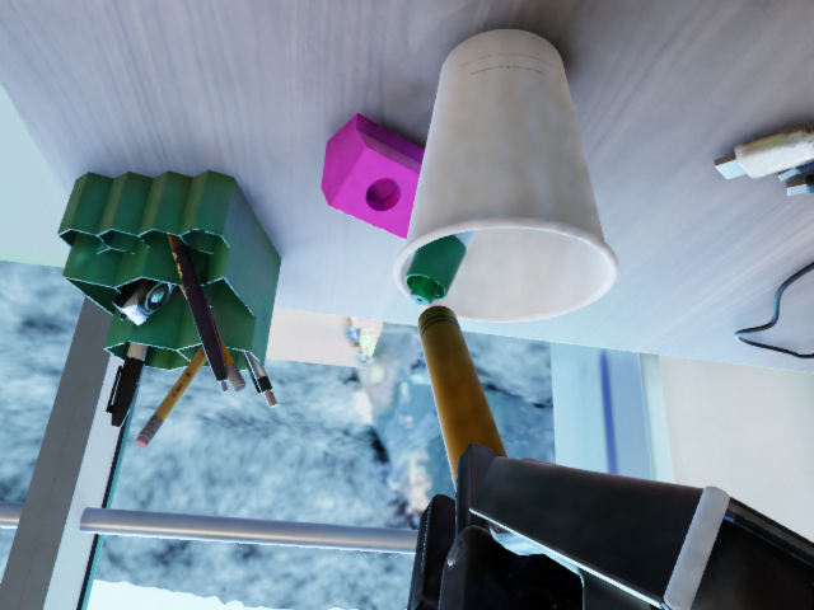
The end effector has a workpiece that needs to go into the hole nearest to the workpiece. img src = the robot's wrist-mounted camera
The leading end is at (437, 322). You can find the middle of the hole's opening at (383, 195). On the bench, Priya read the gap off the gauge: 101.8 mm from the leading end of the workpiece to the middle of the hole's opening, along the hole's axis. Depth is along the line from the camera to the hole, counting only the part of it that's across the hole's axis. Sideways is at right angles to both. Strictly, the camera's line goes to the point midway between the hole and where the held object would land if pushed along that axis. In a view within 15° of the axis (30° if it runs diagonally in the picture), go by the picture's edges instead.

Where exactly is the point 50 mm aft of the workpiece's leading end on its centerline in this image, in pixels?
(458, 393)
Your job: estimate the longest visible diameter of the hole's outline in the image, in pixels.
37 px
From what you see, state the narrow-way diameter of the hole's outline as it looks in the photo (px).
32 px
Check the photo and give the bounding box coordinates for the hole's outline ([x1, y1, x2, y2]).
[365, 178, 401, 211]
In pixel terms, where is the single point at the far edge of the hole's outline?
(391, 208)
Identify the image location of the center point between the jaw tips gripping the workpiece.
(481, 493)
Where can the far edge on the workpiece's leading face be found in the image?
(445, 337)
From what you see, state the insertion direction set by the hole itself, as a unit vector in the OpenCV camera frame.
[-0.30, -0.60, 0.74]
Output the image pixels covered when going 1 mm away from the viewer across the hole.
1.7
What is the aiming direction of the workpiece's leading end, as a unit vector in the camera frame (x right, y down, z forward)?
[-0.09, -0.44, 0.90]
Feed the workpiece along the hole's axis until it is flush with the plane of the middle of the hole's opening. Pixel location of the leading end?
(371, 200)
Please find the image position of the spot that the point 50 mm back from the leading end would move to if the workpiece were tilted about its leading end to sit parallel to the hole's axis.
(487, 414)
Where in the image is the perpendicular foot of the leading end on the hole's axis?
(453, 315)
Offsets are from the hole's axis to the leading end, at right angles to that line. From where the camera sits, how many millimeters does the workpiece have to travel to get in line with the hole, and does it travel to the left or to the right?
7 mm, to the right
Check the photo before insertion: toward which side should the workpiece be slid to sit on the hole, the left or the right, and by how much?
The right, 7 mm
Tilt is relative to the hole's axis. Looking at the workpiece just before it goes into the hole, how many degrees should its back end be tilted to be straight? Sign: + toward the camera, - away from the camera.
-17°
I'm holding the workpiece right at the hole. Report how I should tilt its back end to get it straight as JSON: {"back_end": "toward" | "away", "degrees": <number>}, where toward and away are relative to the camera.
{"back_end": "away", "degrees": 17}
